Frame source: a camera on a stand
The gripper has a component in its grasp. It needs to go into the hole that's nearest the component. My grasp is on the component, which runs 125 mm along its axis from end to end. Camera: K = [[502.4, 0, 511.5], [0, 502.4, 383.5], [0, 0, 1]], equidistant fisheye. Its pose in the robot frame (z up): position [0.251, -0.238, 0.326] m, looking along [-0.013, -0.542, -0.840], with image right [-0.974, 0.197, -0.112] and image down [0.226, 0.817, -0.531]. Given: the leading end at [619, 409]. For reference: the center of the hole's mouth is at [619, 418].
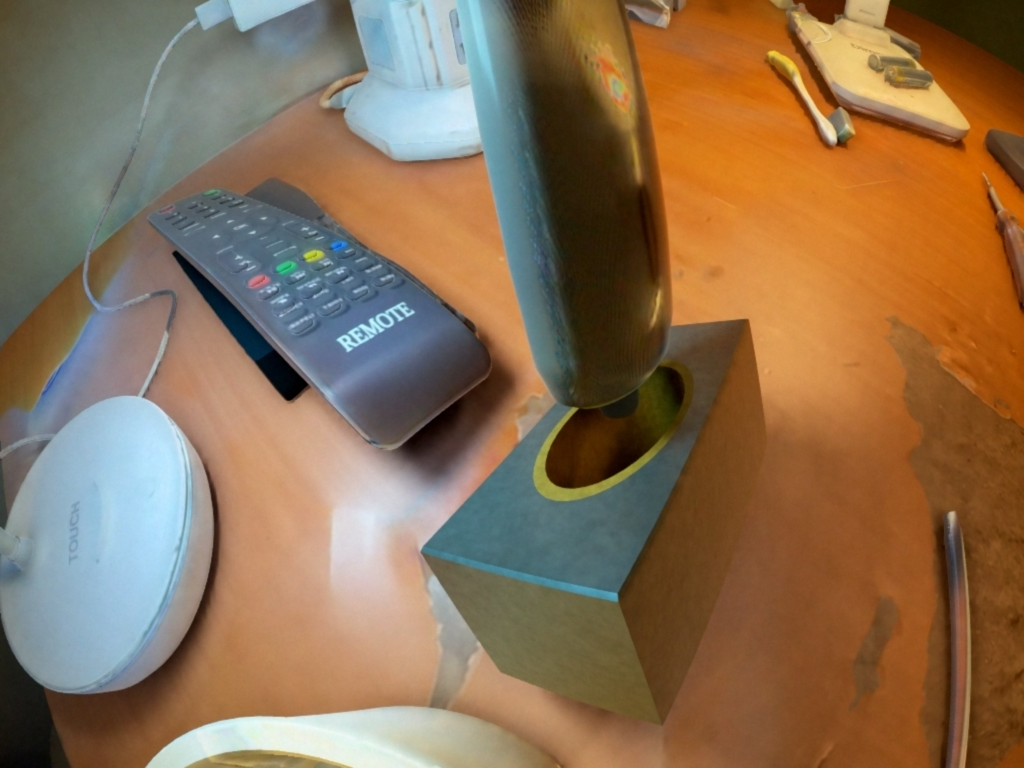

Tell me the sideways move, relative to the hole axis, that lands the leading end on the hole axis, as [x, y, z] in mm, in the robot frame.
[0.5, 0.4, 0.2]
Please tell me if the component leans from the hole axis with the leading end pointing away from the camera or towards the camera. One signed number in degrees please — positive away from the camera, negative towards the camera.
2
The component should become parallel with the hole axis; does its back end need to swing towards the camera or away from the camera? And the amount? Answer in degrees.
away, 2 deg
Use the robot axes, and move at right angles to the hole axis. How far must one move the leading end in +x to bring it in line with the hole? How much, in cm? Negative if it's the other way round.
0.1
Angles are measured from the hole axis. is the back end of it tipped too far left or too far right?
right
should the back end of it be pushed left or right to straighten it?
left
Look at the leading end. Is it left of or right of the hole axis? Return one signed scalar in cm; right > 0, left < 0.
0.0
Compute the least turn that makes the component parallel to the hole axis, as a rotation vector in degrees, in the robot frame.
[4, 7, 4]
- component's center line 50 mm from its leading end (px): [572, 111]
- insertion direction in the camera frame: [0.35, 0.86, 0.36]
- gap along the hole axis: 0.2 cm
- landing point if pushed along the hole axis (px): [621, 416]
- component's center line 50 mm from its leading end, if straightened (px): [522, 125]
